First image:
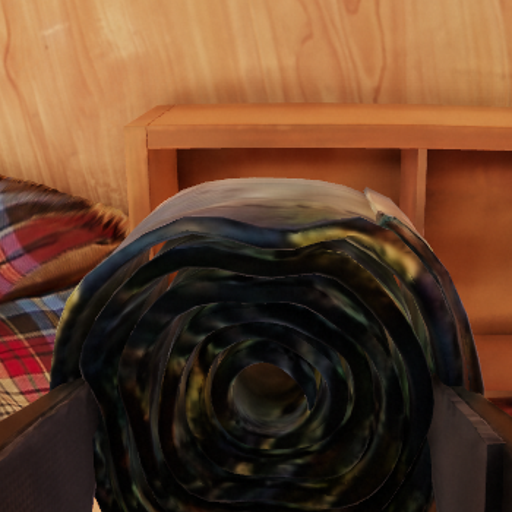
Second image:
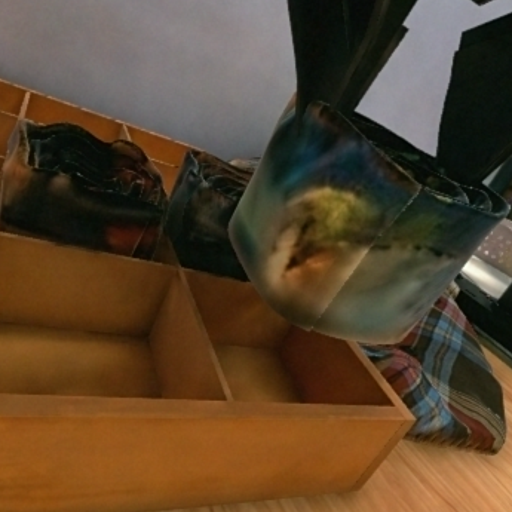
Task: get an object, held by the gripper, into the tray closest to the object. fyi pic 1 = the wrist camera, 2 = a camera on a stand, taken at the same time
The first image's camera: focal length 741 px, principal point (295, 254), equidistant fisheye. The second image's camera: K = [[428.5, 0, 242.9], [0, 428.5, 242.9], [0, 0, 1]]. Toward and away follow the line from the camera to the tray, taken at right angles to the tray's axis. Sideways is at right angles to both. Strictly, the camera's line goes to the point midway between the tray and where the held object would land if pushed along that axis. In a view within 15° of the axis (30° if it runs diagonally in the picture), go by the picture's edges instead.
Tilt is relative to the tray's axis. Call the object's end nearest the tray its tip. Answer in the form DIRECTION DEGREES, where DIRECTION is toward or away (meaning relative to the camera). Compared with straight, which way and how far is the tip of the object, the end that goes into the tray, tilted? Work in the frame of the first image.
away 5
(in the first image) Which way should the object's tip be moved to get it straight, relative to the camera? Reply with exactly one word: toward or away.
toward
